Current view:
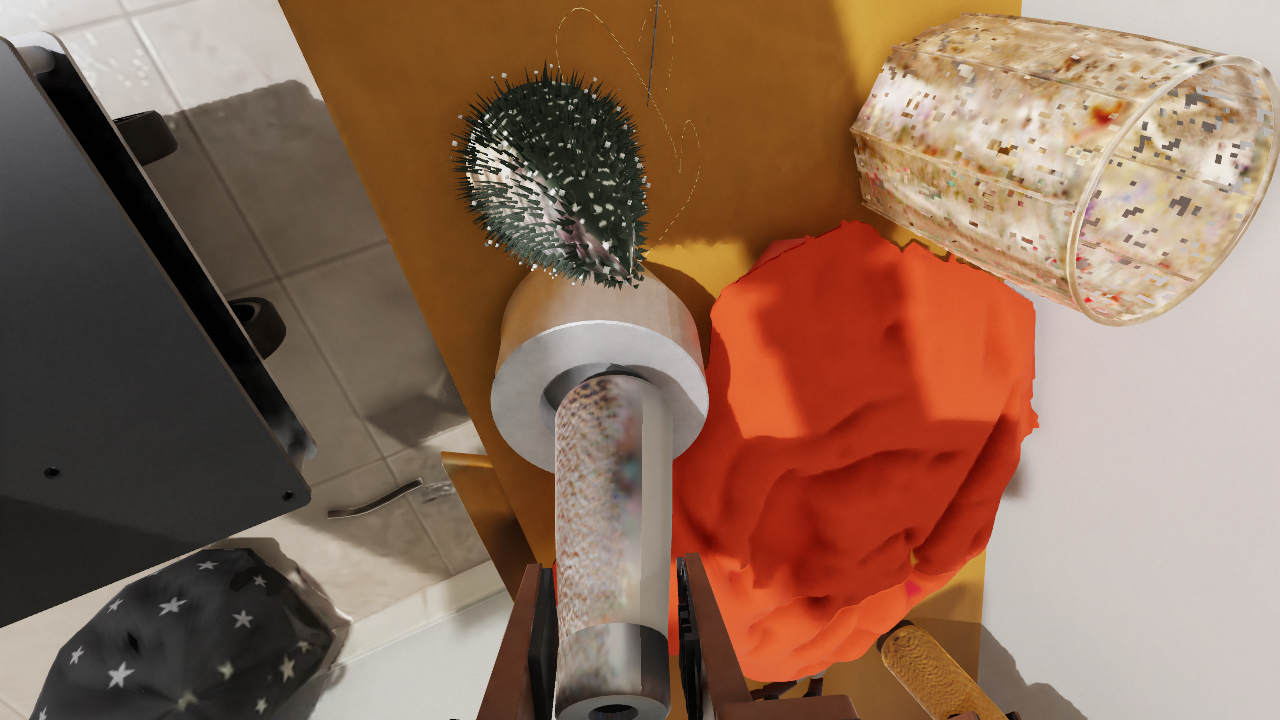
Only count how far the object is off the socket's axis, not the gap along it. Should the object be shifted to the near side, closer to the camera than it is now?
No
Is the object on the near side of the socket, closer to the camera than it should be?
Yes
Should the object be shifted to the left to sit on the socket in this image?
Yes
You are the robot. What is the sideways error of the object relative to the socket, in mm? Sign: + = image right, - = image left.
+5.2 mm
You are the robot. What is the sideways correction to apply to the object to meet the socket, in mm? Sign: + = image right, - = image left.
-5.2 mm
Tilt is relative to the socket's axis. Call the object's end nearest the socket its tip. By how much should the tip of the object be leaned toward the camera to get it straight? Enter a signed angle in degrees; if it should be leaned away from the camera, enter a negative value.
-4°
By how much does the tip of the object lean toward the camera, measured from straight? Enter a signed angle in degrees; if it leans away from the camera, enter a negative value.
4°
